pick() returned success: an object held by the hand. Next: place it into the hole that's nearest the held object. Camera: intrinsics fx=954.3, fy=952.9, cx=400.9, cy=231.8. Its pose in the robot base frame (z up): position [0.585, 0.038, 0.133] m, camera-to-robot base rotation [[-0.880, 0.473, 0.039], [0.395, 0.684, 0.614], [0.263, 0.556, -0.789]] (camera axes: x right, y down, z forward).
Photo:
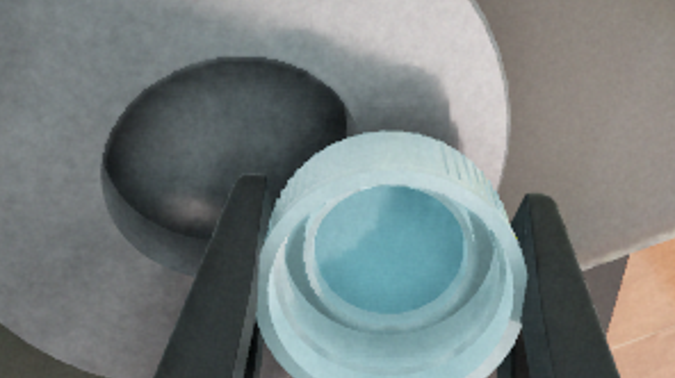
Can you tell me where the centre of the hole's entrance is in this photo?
[237, 176]

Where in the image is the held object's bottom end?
[388, 238]

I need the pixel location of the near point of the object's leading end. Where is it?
[359, 131]

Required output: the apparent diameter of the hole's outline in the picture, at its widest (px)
263

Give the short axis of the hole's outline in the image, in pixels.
221

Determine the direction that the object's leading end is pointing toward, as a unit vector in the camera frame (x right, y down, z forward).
[-0.03, -0.42, 0.91]

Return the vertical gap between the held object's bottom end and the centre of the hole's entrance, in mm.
6

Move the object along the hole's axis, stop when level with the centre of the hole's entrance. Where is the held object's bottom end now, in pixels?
[378, 214]

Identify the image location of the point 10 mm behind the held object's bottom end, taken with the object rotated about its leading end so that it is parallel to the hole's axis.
[409, 285]

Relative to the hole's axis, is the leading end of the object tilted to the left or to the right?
Right

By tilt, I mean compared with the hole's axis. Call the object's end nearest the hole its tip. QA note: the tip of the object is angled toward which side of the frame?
Right

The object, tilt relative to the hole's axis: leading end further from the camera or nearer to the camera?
Further

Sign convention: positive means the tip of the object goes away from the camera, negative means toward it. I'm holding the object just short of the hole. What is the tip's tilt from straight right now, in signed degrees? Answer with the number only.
13

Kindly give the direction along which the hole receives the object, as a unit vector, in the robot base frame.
[0.00, 0.00, -1.00]

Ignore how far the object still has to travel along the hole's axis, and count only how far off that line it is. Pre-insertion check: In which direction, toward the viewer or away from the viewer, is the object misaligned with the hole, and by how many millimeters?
Away from the viewer, 13 mm

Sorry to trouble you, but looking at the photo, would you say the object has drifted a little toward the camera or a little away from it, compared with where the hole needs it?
away

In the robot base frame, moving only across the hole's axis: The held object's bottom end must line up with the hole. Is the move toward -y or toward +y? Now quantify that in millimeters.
16 mm -y

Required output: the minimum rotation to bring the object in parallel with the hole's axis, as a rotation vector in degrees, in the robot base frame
[-15, -8, 0]
